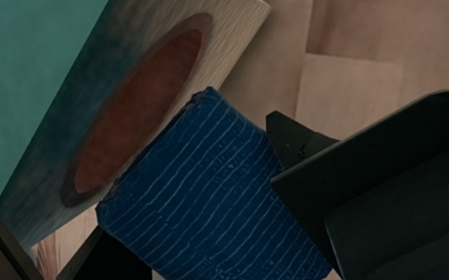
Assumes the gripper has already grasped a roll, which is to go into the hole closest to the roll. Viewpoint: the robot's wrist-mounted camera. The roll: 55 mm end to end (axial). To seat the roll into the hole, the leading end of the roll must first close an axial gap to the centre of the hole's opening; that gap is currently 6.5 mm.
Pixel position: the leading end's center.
[148, 144]
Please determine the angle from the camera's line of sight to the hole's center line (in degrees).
77
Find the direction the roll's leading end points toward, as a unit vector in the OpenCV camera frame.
[-0.72, -0.67, -0.16]
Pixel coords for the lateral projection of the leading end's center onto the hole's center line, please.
[161, 126]
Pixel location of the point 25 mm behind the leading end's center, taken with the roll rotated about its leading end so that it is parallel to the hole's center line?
[221, 198]
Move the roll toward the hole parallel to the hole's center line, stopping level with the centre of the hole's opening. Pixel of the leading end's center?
[129, 130]
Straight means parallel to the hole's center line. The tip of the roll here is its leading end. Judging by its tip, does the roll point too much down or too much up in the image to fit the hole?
up
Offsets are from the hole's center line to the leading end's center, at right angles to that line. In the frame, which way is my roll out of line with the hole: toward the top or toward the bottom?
bottom
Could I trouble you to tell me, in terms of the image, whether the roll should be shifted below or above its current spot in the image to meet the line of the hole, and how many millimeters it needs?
Above, 6.0 mm
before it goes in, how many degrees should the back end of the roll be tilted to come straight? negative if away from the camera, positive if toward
+13°
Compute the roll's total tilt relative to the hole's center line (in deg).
14
